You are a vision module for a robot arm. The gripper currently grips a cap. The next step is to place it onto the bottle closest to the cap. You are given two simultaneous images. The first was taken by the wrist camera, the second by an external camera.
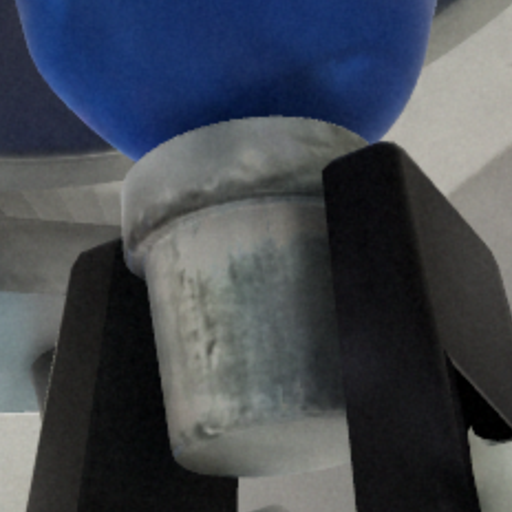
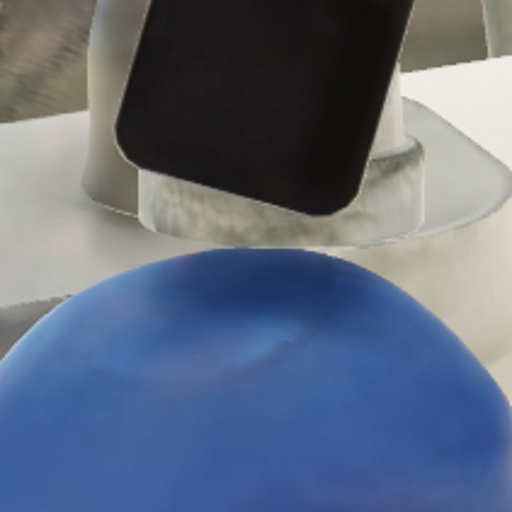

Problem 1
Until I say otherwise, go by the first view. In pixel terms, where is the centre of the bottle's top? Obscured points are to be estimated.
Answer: (276, 158)
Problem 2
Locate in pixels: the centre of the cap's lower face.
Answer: (250, 182)
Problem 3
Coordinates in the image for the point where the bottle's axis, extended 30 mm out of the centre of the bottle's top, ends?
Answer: (384, 465)
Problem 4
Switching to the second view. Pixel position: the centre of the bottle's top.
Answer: (242, 263)
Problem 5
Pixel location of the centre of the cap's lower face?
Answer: (281, 222)
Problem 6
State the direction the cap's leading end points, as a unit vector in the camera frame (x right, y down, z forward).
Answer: [0.00, 0.98, 0.20]
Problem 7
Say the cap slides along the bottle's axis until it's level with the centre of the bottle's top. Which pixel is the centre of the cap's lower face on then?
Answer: (282, 254)
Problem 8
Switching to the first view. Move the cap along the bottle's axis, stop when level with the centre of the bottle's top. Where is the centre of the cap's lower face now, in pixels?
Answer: (241, 156)
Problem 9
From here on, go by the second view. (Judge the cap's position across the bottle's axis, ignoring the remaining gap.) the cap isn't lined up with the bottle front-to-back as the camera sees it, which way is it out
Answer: back, away from the camera
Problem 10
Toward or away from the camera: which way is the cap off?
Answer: Away from the camera
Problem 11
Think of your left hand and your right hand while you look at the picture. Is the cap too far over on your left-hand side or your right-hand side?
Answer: It's too far over on the right-hand side.
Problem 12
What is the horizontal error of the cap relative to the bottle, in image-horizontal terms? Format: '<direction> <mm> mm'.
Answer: right 4 mm
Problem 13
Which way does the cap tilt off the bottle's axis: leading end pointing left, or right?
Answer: left
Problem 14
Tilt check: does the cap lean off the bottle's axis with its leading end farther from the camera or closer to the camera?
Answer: closer
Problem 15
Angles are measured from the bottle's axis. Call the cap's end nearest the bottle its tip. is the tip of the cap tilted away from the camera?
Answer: no
